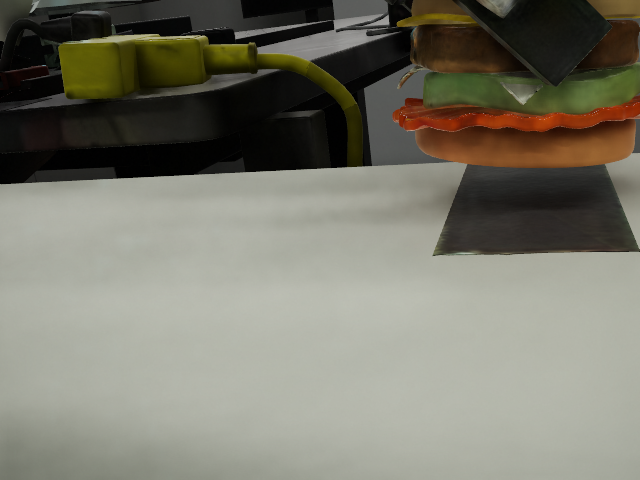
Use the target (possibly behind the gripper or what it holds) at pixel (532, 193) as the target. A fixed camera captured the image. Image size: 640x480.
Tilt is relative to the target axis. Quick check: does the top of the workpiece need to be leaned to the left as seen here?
Yes.

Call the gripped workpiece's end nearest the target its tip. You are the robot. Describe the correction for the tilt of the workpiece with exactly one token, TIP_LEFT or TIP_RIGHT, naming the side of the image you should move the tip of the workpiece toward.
TIP_RIGHT

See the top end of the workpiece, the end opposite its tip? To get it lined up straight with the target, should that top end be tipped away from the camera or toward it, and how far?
Toward the camera, 2 degrees.

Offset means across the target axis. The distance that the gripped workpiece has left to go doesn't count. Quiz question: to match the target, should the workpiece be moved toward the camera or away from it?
Toward it

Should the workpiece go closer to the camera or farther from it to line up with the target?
Closer

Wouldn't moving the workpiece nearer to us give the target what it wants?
Yes

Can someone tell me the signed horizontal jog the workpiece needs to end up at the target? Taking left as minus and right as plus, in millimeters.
+3.3 mm

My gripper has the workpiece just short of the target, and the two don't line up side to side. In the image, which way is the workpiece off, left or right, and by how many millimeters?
Left, 3.3 mm

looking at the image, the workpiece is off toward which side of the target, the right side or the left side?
the left side
